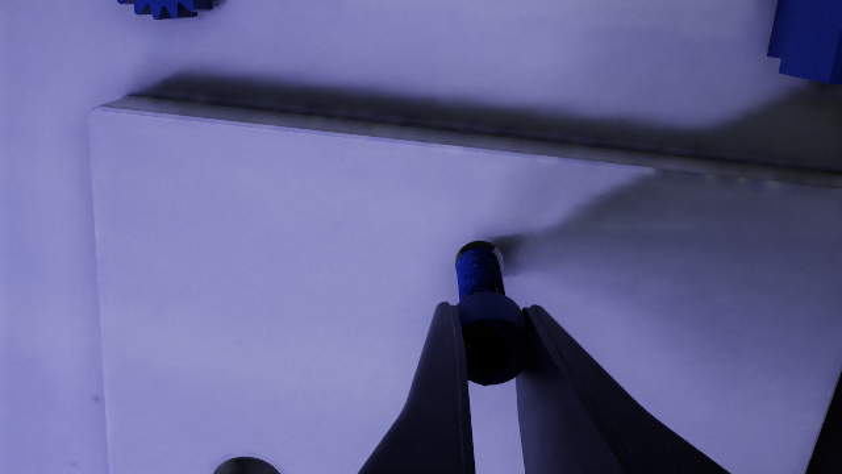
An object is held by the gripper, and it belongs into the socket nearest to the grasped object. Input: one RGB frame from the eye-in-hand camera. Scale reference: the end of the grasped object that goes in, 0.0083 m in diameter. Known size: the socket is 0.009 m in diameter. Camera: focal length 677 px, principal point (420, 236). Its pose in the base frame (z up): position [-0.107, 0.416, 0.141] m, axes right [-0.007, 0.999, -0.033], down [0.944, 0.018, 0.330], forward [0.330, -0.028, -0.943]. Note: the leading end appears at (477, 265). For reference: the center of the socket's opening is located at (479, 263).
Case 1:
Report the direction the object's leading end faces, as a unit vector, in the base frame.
[-0.12, -0.02, -0.99]
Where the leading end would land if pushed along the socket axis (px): (477, 262)
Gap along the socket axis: 1 mm
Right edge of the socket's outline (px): (502, 260)

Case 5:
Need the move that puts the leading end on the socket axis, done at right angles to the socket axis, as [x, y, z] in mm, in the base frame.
[0.1, 0.4, 0.0]
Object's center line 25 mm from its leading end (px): (487, 341)

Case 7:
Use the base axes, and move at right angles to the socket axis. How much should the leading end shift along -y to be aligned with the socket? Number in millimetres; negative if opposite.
0
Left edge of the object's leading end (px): (456, 268)

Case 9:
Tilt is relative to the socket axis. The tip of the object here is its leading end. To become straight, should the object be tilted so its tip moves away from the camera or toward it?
It should be tilted so its tip moves away from the camera.

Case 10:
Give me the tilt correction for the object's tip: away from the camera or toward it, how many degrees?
Away from the camera, 7°
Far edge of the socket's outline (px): (482, 284)

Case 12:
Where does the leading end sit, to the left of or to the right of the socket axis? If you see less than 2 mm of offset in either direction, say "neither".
neither
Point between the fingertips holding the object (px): (481, 318)
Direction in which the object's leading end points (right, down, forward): [0.02, -0.44, 0.90]

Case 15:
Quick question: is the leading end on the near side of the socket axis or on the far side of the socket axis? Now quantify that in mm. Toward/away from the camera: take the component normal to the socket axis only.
0 mm

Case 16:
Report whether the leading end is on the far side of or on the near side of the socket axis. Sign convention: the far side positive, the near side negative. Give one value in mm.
0
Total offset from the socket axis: 0 mm
